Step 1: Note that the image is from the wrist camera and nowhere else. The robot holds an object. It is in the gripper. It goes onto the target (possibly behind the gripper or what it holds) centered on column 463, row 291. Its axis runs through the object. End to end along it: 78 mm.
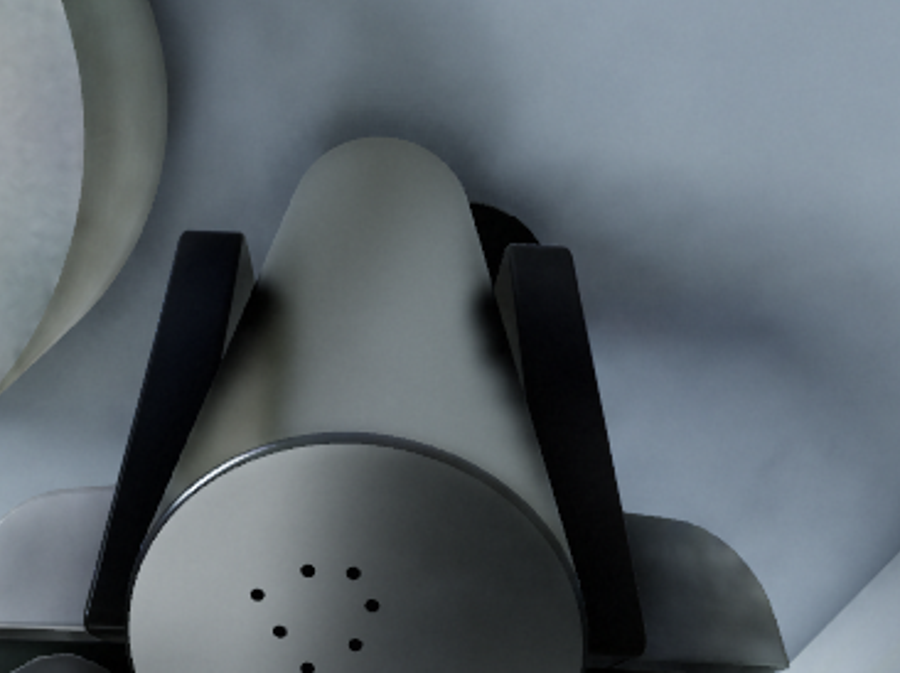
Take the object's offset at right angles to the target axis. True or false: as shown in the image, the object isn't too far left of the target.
False
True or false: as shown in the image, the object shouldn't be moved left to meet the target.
True
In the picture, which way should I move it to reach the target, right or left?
right
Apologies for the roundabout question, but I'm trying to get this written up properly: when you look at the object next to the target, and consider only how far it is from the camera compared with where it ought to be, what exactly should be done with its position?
Move it farther from the camera
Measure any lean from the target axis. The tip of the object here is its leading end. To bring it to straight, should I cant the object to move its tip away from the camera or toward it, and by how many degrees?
Tip away from the camera, 6°
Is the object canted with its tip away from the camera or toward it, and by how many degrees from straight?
Tip toward the camera, 6°
